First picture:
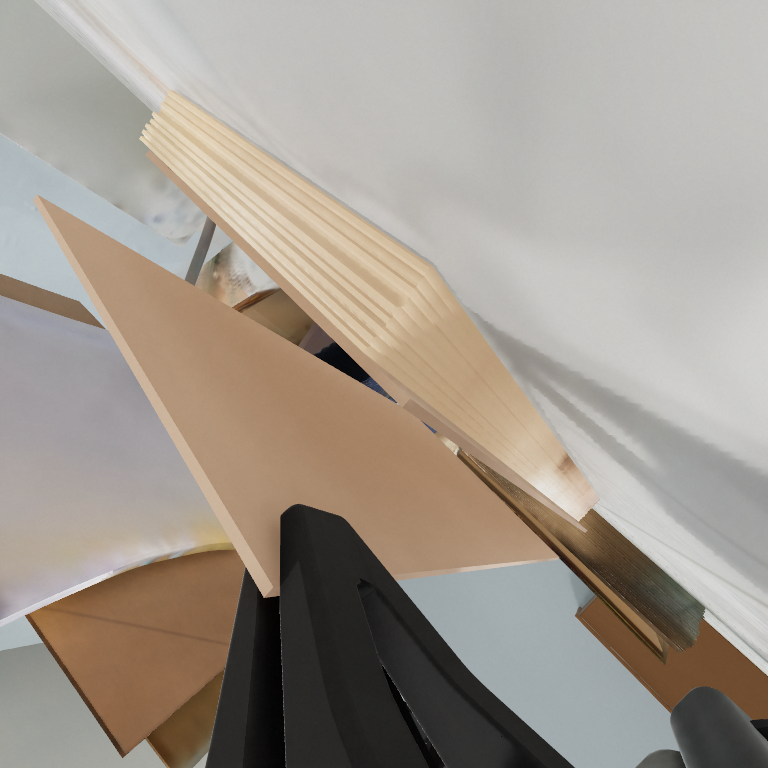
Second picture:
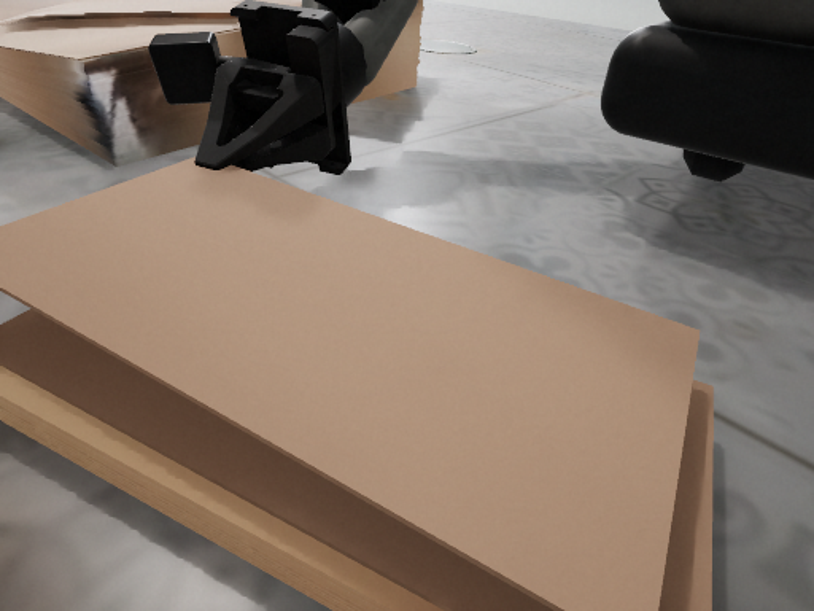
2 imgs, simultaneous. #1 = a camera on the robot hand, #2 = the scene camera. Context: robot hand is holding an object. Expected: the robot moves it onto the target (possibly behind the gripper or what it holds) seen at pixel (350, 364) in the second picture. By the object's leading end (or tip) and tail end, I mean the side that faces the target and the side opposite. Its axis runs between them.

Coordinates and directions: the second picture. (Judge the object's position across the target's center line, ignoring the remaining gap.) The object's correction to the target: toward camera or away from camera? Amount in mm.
Toward camera, 13.9 mm.
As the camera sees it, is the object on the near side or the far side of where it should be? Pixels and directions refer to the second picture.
the far side
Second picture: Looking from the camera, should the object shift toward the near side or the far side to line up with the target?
Near side
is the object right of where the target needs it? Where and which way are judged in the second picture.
no
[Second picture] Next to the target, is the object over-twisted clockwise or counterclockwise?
clockwise
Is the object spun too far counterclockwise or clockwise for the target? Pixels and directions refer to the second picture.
Clockwise
